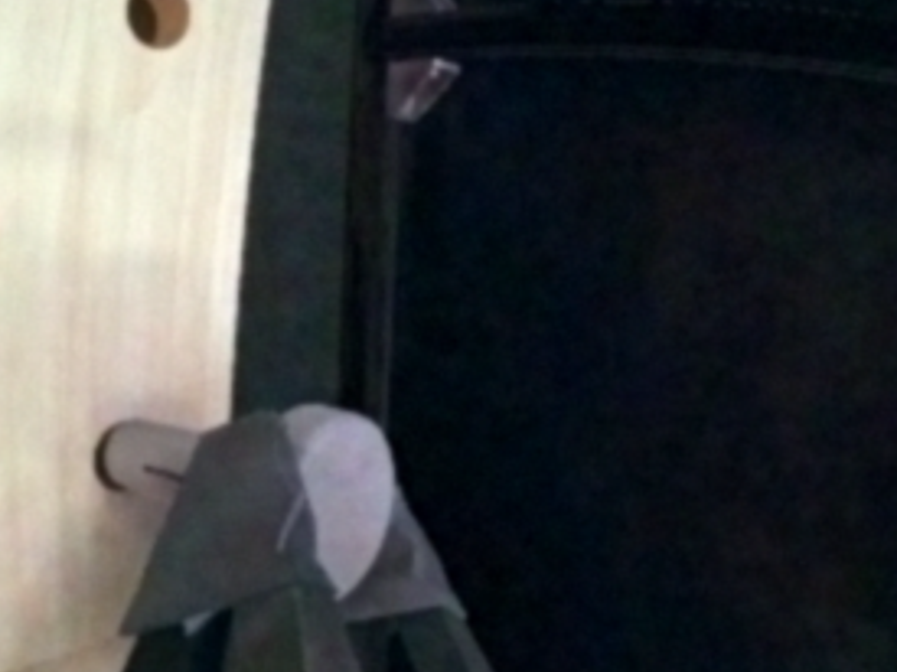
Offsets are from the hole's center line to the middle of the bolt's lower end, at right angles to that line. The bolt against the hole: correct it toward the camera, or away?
away
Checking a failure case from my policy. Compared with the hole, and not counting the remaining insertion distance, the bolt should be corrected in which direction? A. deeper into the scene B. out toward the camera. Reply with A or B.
A
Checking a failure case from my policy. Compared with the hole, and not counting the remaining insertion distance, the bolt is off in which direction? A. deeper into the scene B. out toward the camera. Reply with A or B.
B
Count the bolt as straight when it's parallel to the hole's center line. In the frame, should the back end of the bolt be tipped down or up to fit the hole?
down
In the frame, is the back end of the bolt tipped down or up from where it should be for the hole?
up
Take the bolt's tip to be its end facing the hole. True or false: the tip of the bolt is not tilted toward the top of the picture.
True
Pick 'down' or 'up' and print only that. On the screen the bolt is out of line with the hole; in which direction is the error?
up
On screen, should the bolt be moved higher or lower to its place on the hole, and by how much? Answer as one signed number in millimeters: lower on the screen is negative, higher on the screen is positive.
-1 mm
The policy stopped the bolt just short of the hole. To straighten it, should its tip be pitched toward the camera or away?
Its tip should be pitched away from the camera.
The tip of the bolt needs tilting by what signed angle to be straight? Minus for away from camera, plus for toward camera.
-5°
